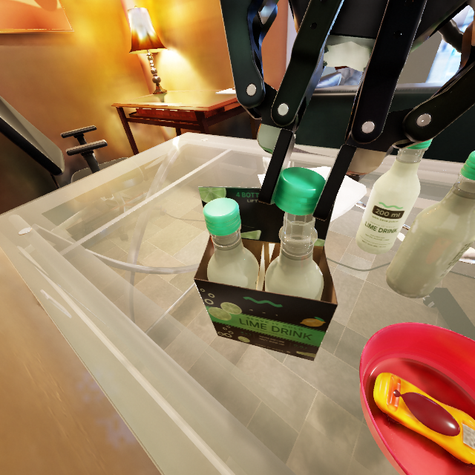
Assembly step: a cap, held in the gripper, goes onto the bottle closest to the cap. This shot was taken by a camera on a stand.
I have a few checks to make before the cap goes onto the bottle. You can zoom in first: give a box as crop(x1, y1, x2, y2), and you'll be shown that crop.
crop(240, 150, 340, 250)
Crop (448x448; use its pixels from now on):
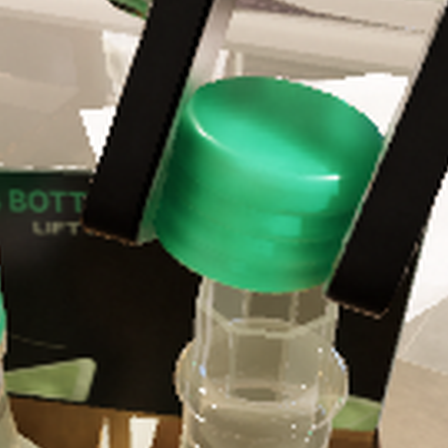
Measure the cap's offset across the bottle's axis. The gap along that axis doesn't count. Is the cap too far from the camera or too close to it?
Too close to the camera, by 3.8 mm.
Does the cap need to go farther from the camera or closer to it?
Farther from the camera, by 3.8 mm.
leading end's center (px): (246, 236)
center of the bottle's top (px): (268, 294)
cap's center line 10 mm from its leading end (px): (268, 170)
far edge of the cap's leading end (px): (251, 186)
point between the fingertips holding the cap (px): (236, 259)
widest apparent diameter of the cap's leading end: 200 px
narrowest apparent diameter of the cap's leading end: 107 px
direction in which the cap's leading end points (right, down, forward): [-0.09, 0.71, 0.70]
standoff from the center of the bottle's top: 12.2 mm
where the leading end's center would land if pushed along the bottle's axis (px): (240, 308)
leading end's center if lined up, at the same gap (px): (275, 221)
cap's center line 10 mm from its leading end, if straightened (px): (251, 168)
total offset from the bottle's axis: 5.2 mm
